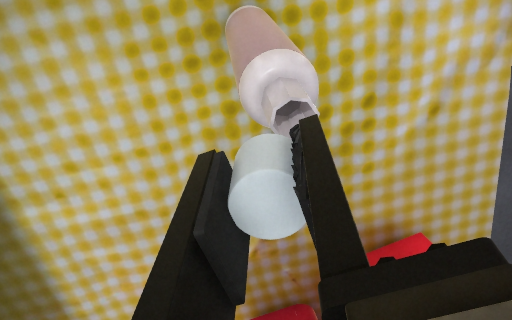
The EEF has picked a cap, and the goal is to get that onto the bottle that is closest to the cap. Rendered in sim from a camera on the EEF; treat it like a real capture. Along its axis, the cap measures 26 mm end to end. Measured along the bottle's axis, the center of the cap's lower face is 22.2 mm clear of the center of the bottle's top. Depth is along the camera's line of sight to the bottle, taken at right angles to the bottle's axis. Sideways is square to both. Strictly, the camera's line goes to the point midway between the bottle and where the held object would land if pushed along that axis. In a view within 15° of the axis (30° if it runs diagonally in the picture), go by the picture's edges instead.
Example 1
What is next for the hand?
Swing the cap's tail end 8° right and 7° farther from the camera, pivoting on its leading end. Move the cap 14.9 mm right and 1.5 mm closer to the camera. Then slide it straight on.
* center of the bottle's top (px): (294, 119)
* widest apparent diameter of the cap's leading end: 72 px
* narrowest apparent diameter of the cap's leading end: 63 px
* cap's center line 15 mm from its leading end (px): (269, 188)
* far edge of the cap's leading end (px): (281, 194)
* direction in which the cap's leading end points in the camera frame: [0.03, -0.47, 0.88]
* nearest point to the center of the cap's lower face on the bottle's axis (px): (308, 147)
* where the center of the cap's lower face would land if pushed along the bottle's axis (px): (261, 137)
